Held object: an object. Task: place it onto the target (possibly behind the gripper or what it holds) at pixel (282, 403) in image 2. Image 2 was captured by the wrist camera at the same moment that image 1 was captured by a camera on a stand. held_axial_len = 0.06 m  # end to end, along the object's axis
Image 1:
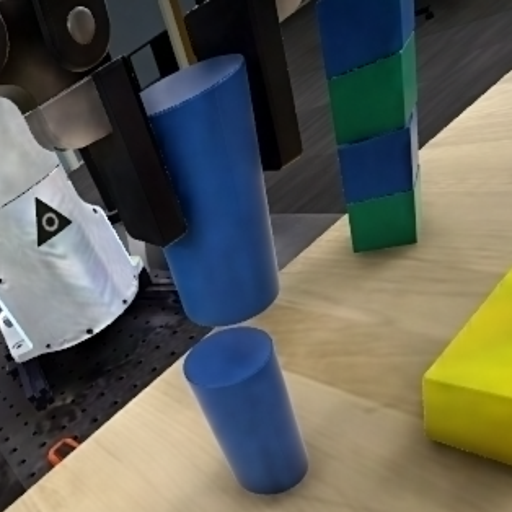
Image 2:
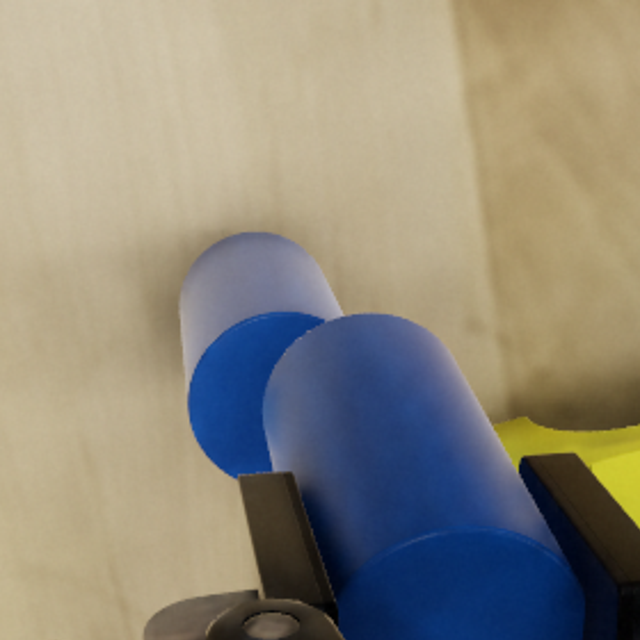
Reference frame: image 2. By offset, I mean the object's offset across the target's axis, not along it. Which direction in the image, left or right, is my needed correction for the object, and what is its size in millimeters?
Left, 11.3 mm

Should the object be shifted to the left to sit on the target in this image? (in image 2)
Yes

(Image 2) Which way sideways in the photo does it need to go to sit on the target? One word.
left

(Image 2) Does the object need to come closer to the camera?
No.

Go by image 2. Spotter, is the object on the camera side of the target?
Yes

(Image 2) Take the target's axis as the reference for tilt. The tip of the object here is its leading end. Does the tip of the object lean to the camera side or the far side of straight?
It leans to the camera side, by 7°.
